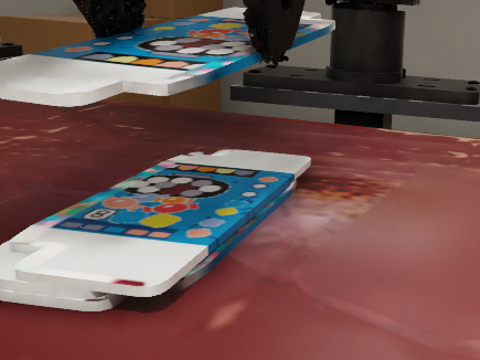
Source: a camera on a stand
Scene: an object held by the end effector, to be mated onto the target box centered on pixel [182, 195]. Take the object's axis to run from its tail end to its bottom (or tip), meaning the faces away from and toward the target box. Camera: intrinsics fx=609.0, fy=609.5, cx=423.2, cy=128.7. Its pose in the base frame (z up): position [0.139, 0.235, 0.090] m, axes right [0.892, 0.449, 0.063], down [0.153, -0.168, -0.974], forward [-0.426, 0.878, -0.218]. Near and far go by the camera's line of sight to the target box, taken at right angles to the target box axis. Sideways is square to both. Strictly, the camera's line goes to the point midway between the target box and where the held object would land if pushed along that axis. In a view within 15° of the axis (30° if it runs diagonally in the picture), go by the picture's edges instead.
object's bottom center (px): (199, 47)
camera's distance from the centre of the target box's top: 24.8 cm
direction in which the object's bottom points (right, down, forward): [-0.03, 0.94, 0.34]
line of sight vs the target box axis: 71°
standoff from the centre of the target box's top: 57 mm
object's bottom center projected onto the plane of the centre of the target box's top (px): (202, 205)

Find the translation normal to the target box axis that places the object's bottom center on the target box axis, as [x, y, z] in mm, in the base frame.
[-13.3, 3.1, 0.0]

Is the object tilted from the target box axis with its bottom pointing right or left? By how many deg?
right, 4°

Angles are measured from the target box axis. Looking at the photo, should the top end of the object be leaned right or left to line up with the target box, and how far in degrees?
Right, 4°

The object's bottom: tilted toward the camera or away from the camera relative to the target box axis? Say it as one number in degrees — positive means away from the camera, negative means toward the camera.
6

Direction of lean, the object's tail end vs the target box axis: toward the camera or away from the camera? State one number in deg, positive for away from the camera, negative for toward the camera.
-6

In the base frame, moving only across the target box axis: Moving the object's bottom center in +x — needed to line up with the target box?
no

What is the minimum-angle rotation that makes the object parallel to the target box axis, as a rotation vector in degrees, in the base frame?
[-7, -1, 0]

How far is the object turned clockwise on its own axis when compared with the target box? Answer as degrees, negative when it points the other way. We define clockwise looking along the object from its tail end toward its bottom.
9

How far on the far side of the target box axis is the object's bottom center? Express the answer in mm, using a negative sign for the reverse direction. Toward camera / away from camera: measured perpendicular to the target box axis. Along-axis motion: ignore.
-12

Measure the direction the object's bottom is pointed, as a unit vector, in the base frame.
[-0.02, 0.12, -0.99]
